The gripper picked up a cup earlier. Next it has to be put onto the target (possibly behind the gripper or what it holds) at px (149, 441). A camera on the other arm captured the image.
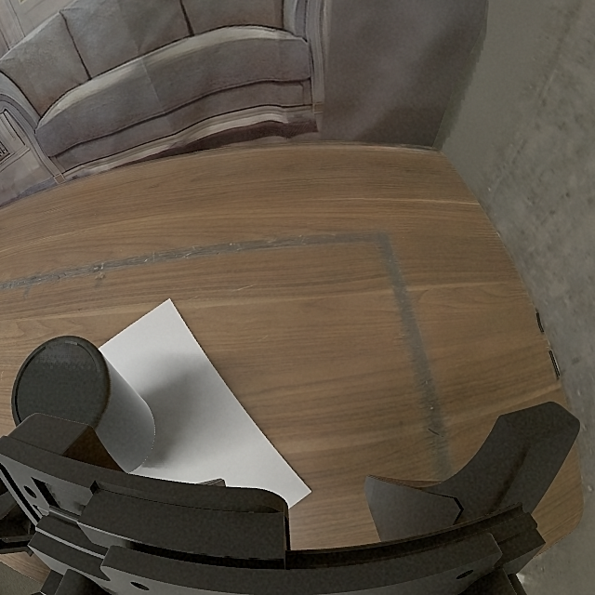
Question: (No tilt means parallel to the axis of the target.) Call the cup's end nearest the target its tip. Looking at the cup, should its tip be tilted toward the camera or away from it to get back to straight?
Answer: toward
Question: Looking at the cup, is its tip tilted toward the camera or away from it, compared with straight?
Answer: away
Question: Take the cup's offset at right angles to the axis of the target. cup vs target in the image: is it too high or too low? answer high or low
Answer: high
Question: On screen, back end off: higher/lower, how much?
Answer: Higher, 9°
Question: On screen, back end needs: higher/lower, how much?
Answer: Lower, 9°
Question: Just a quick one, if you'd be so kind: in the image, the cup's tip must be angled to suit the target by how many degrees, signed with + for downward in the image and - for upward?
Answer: -9°
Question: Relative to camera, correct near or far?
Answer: Near
